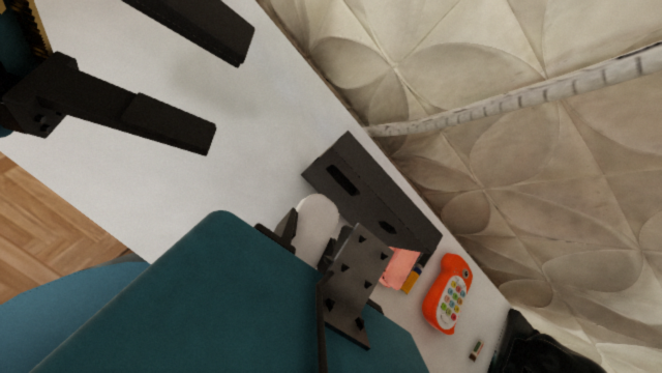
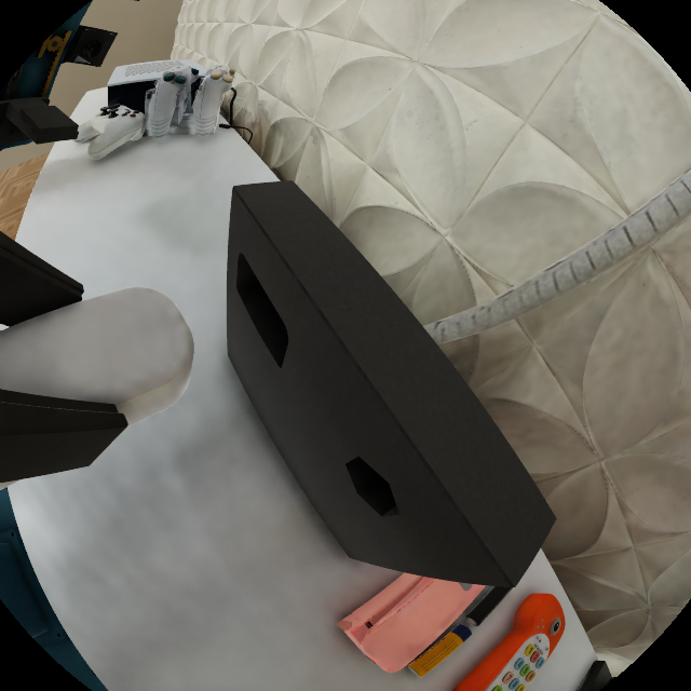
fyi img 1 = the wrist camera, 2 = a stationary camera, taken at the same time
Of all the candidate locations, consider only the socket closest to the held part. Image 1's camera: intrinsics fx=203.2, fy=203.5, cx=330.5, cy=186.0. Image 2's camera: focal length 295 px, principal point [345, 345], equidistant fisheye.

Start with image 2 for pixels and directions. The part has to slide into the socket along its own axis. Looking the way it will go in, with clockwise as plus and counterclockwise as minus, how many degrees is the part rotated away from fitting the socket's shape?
+2°
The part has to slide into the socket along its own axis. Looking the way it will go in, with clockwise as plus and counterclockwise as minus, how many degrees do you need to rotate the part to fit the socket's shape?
-2°
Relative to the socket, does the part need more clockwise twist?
No.
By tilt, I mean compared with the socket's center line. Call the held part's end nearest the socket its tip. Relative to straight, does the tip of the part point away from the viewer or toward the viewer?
away
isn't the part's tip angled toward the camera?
no
